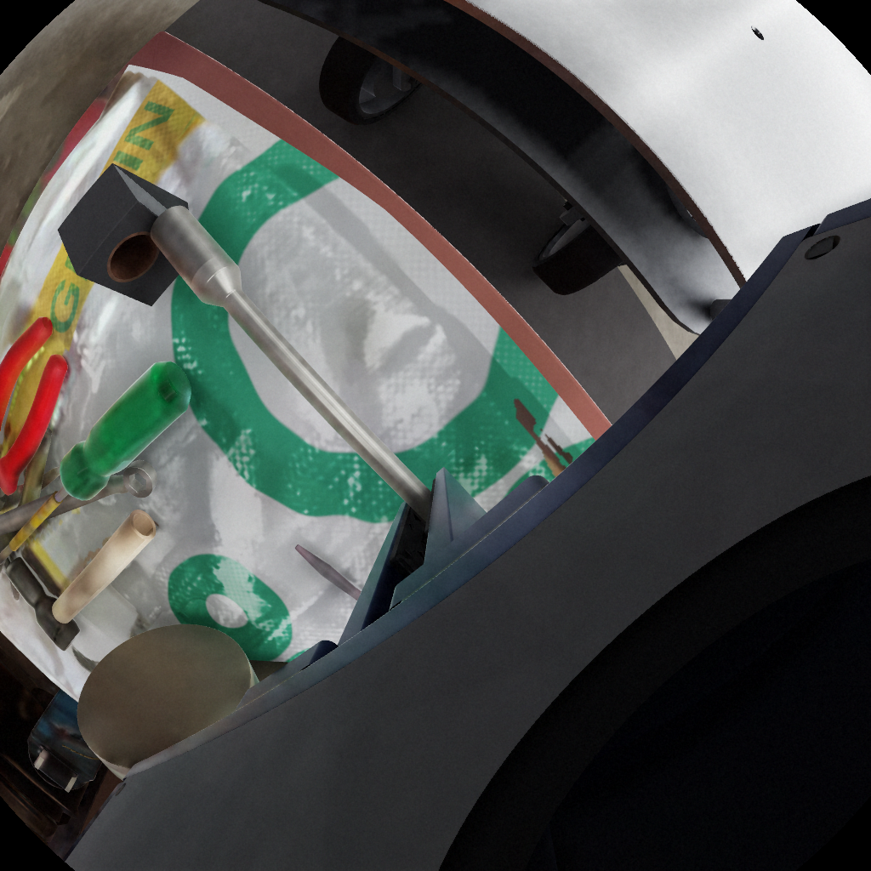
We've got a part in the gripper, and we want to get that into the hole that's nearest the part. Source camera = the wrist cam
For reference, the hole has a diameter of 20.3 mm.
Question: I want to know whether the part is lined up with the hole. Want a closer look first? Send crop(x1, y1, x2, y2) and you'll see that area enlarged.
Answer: crop(20, 100, 260, 340)
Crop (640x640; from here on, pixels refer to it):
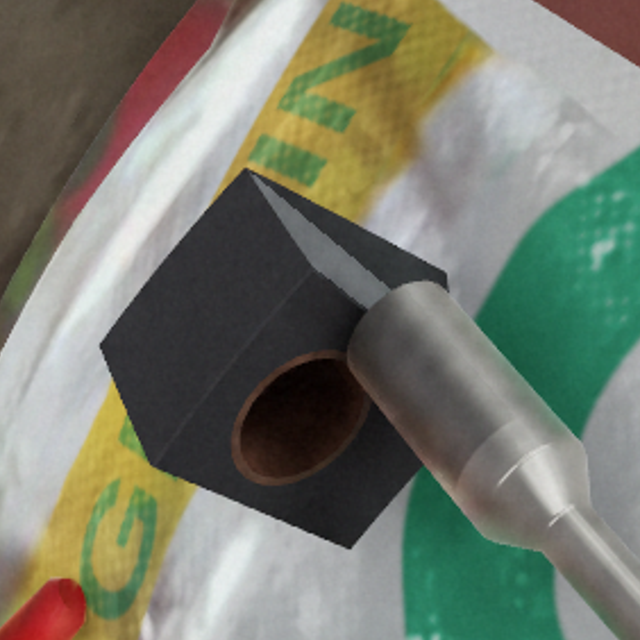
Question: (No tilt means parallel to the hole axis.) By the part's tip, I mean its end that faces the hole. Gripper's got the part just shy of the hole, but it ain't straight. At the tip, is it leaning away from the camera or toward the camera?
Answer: Toward
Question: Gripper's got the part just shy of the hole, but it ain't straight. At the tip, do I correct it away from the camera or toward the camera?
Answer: Away
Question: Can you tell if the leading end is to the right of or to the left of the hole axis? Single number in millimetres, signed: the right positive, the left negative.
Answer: 18
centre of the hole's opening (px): (302, 419)
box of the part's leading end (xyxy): [345, 279, 448, 379]
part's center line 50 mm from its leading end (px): (595, 564)
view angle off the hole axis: 44°
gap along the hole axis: 3 mm
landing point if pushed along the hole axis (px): (389, 319)
